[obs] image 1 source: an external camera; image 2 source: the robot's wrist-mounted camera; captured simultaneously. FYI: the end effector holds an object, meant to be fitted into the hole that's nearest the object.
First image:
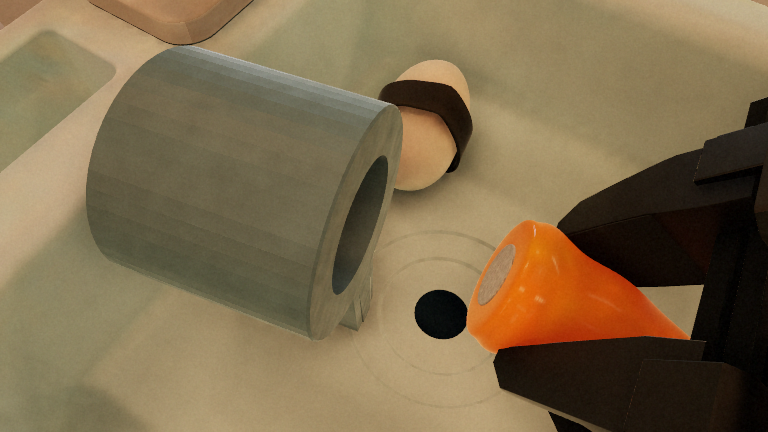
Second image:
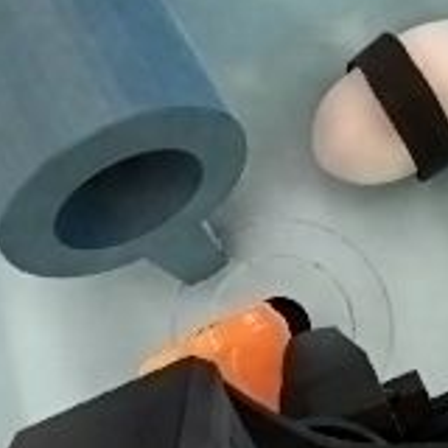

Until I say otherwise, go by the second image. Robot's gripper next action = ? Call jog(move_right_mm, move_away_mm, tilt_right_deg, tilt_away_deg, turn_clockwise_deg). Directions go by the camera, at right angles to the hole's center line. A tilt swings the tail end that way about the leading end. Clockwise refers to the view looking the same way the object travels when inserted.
jog(-0.6, -2.1, 0, -16, 0)
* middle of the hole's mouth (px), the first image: [362, 225]
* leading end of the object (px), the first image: [495, 273]
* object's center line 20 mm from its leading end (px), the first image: [569, 314]
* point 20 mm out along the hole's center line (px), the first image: [441, 252]
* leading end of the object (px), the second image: [201, 331]
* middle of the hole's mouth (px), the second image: [130, 202]
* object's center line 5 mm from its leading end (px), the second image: [212, 353]
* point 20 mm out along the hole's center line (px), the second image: [170, 277]
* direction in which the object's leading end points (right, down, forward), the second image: [-0.47, -0.88, 0.07]
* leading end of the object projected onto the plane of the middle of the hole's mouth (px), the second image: [135, 205]
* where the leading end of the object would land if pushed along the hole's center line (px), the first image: [362, 228]
